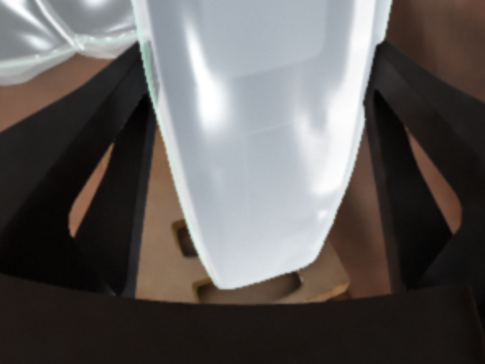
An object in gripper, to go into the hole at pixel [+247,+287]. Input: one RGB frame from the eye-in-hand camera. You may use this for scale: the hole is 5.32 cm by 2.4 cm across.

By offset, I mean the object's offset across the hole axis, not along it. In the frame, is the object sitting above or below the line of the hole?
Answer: Above

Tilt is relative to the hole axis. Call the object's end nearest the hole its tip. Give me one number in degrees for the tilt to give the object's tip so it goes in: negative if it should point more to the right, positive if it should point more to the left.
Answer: -4°

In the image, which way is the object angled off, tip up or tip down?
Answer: Tip down

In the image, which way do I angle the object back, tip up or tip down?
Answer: Tip up

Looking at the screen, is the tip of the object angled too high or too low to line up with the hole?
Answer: Too low

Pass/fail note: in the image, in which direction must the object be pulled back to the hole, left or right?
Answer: Left
